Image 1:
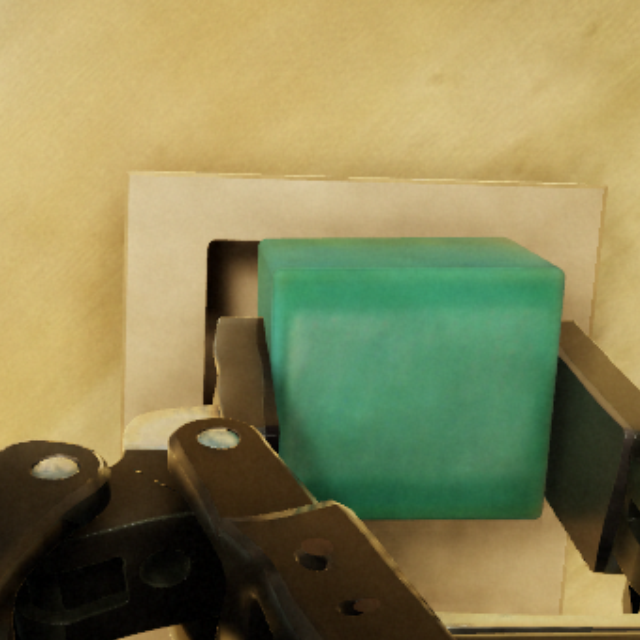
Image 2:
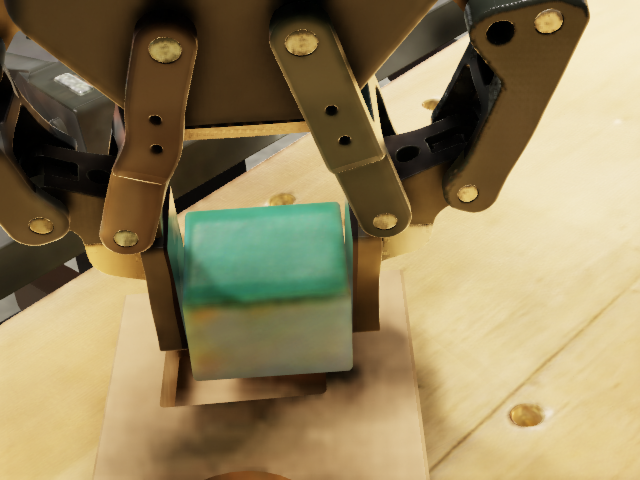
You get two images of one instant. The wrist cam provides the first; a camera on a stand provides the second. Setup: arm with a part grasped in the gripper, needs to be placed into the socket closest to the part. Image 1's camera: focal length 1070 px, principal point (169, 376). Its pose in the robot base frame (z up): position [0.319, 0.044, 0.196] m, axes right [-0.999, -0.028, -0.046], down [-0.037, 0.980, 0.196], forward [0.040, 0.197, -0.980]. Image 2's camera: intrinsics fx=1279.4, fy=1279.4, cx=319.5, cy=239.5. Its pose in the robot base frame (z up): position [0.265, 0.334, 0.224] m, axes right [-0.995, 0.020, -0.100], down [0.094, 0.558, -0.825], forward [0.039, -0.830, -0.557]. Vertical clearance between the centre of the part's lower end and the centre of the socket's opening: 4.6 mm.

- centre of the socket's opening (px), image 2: (244, 350)
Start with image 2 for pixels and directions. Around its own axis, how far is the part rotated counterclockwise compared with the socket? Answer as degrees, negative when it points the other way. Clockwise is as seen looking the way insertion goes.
+2
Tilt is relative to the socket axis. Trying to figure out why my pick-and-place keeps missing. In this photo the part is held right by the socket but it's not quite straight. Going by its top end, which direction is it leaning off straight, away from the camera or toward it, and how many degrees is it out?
Toward the camera, 5°
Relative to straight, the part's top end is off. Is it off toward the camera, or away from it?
toward
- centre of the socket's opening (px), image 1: (327, 360)
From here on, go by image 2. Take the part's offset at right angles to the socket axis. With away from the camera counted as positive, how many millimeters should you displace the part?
-2.0 mm
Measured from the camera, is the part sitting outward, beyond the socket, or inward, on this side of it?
Outward
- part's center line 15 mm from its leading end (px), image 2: (267, 283)
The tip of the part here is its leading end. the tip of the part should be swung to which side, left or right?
right
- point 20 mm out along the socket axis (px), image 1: (341, 385)
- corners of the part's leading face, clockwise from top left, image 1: (257, 236), (509, 235), (490, 456), (253, 458)
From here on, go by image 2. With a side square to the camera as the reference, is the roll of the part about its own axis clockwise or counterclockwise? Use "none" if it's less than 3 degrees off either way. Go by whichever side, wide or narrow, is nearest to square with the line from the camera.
none
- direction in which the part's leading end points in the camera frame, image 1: [-0.01, -0.28, 0.96]
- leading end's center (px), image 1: (377, 350)
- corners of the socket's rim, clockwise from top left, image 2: (170, 312), (323, 298), (326, 393), (158, 408)
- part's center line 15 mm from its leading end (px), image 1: (397, 376)
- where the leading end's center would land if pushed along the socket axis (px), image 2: (273, 341)
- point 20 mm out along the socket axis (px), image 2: (233, 288)
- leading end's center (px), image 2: (271, 327)
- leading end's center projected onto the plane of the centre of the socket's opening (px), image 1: (373, 345)
